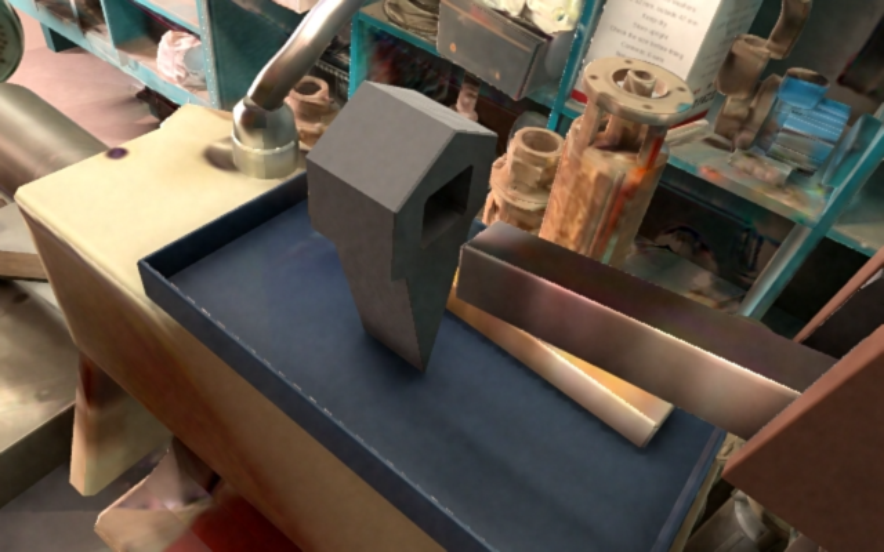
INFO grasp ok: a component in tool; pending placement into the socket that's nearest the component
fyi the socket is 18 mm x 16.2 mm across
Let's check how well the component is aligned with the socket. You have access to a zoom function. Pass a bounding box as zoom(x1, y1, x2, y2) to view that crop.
zoom(300, 50, 750, 500)
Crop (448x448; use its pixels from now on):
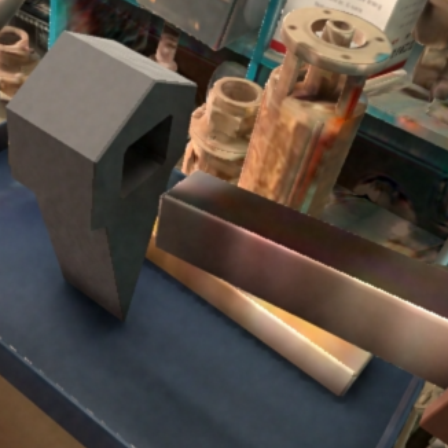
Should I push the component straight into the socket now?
Not yet. Swing the component's tail end 7 deg toward the bottom of the picture and 5 deg away from the viewer, pivoting on its leading end. Turn it 11 deg anticlockwise, as seen from its tail end. Move the component 0.7 cm toward the top of the picture and 0.6 cm toward the viewer. Then push it straight in.
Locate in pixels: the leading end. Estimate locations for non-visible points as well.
[173, 206]
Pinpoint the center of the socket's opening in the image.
[146, 157]
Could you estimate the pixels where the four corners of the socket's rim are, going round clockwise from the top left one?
[124, 149], [173, 111], [165, 163], [119, 201]
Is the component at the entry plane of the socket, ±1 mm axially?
No
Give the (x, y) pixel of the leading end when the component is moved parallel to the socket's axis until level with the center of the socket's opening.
[140, 186]
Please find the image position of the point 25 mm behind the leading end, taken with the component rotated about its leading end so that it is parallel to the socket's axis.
[264, 262]
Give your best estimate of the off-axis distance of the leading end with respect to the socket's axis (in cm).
0.9
